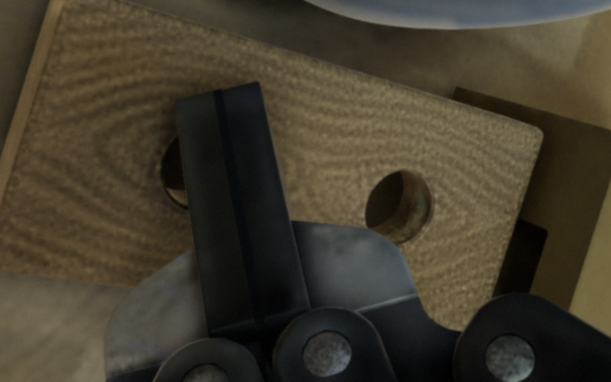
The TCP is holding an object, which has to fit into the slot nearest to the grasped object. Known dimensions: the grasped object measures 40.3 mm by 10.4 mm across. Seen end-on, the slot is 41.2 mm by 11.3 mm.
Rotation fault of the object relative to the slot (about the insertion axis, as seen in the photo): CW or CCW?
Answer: CW
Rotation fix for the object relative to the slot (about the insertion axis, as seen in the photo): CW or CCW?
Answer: CCW
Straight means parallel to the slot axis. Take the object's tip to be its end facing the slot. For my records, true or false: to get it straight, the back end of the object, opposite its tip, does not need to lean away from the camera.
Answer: True
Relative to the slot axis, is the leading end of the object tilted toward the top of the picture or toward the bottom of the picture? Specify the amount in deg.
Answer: 0 degrees
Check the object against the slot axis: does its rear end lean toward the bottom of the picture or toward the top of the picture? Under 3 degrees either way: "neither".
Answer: neither
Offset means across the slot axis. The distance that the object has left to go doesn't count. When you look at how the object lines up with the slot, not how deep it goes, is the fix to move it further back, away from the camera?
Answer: Yes
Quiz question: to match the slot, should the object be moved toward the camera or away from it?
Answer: Away from it
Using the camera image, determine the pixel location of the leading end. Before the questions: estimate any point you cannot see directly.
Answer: (497,225)
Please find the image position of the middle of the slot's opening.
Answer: (492,324)
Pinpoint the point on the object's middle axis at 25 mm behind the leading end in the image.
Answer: (392,202)
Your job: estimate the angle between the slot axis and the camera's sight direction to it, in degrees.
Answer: 37
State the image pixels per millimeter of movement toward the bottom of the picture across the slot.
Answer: 5.4
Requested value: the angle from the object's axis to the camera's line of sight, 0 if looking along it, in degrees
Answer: 49
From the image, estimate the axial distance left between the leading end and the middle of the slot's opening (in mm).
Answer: 4
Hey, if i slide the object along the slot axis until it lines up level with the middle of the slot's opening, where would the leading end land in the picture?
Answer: (511,228)
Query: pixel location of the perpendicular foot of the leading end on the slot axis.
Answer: (479,322)
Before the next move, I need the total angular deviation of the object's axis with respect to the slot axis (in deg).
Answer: 11
